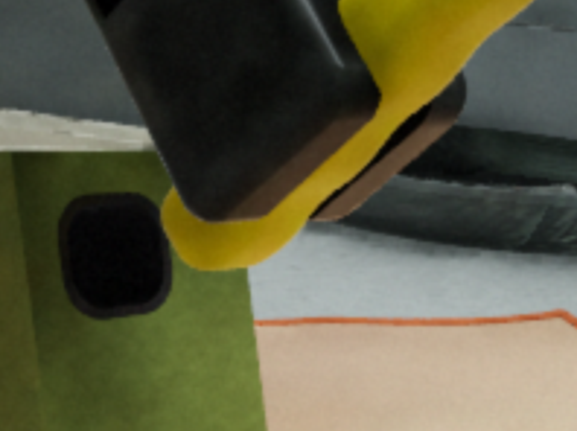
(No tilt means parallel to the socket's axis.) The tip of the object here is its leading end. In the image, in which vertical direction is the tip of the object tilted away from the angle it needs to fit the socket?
Down
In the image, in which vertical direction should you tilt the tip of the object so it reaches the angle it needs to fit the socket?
Up
